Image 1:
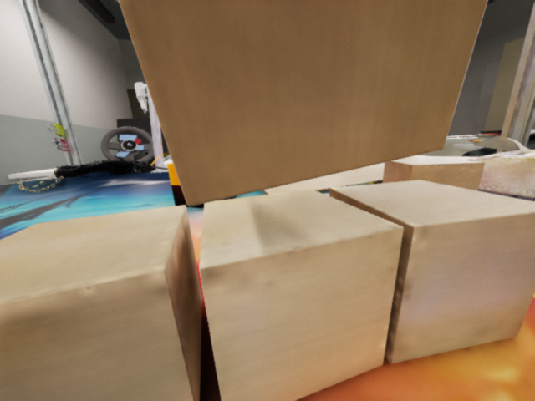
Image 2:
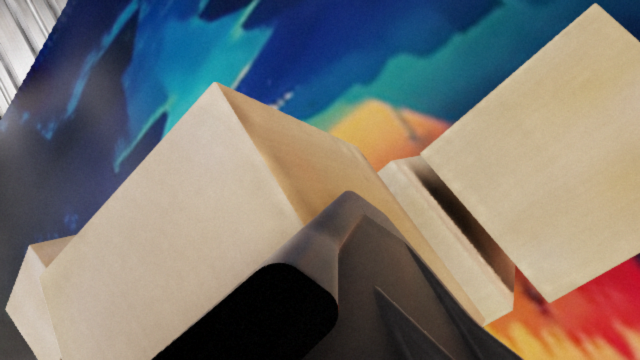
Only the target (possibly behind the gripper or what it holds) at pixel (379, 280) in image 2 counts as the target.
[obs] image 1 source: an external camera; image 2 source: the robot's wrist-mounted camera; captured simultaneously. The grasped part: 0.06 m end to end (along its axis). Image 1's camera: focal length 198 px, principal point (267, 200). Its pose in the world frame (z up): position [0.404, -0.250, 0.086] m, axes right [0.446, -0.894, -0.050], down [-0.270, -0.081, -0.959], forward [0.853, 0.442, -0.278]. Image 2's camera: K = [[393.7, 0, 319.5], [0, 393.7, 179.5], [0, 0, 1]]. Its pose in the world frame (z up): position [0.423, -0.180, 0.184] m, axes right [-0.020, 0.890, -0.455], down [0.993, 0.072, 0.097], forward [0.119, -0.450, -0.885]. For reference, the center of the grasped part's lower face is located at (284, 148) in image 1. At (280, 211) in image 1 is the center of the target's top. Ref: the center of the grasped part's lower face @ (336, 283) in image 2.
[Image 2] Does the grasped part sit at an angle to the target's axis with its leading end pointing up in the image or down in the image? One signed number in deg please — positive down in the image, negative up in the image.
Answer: +12
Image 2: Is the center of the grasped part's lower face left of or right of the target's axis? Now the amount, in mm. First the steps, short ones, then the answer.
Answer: Leading end at (336, 283), target at (379, 280)
Gap along the axis ≈ 24.4 mm
Pushed straight on, it lands at (365, 260)
Its miss has a component of 13.9 px left
Scale that way ≈ 2.81 px/mm
Offset = 13.9 / 2.81 = 4.9 mm
So: 4.9 mm left
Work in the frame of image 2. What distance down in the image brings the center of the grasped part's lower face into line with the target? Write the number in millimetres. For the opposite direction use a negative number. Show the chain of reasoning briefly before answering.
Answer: Leading end at (336, 283), target at (379, 280)
Gap along the axis ≈ 24.4 mm
Pushed straight on, it lands at (365, 260)
Its miss has a component of 18.1 px up in the image
Scale that way ≈ 2.82 px/mm
Offset = 18.1 / 2.82 = 6.4 mm
So: +6.4
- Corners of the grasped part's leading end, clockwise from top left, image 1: (194, 148), (318, 127), (444, 149), (187, 208)
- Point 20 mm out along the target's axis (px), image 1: (278, 160)
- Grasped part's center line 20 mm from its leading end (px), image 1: (279, 76)
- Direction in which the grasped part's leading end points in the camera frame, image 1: [0.11, 0.88, 0.46]
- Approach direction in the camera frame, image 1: [0.05, 0.96, 0.28]
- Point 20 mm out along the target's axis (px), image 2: (357, 302)
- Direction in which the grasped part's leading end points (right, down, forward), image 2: [0.47, 0.10, 0.87]
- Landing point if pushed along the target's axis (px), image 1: (286, 218)
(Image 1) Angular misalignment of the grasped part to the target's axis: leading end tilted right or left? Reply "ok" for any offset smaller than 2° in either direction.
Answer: Right
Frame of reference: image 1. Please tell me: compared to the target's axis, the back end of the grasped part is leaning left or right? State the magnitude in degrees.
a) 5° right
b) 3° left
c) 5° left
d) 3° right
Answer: b
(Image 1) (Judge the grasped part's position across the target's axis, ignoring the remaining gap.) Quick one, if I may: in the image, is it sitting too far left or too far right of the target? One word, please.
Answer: right
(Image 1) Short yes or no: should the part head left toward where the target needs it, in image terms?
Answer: Yes
